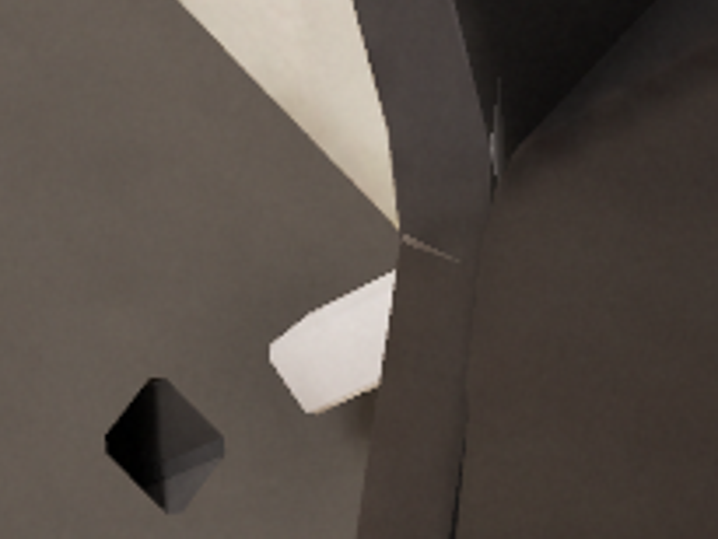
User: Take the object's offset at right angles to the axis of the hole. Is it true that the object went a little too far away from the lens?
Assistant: Yes

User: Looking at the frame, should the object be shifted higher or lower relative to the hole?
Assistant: Lower

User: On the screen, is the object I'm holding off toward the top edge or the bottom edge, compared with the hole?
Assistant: top

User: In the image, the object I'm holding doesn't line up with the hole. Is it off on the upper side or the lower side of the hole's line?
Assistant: upper

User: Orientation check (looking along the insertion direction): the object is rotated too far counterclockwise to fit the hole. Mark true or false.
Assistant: False
